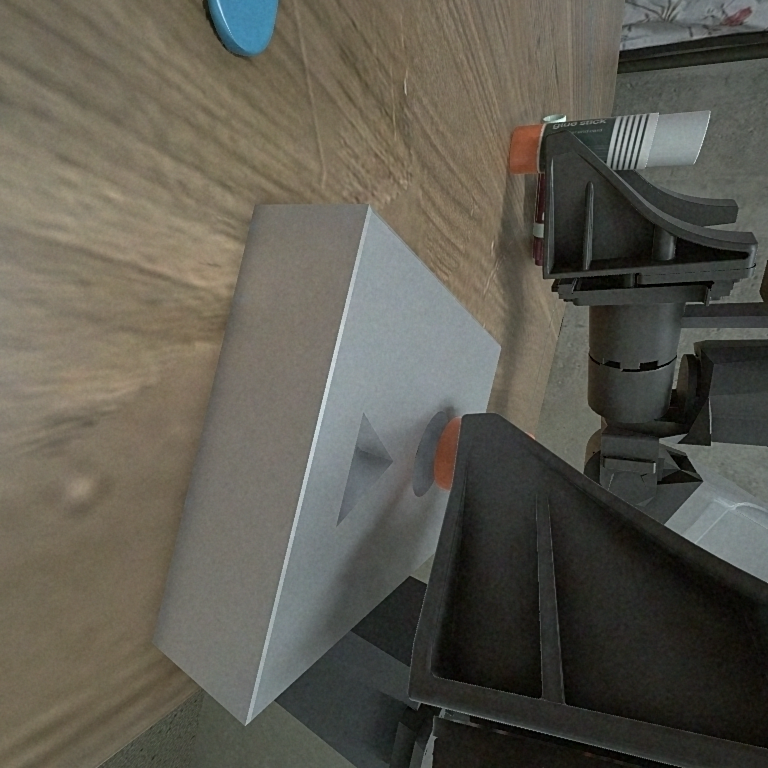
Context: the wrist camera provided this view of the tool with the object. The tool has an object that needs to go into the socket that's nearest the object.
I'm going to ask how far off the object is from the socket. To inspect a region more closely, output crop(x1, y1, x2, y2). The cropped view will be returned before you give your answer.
crop(360, 360, 520, 520)
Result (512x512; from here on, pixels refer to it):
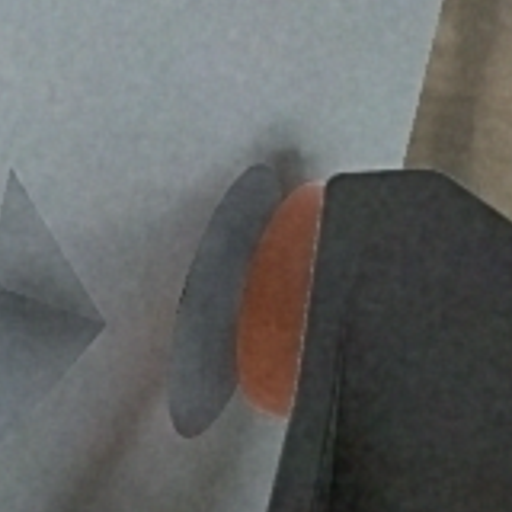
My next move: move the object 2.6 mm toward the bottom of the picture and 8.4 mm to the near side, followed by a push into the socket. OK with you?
No. Swing the object's back end 7.7° to the far side, pivoting on its leading end. Then make that move, and push it straight in.
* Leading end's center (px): (293, 296)
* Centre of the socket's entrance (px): (229, 300)
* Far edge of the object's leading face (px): (334, 309)
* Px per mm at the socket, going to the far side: 2.8
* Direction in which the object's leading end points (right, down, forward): [-0.81, -0.17, 0.57]
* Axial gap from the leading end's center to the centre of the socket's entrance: 4.5 mm
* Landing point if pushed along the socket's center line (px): (257, 284)
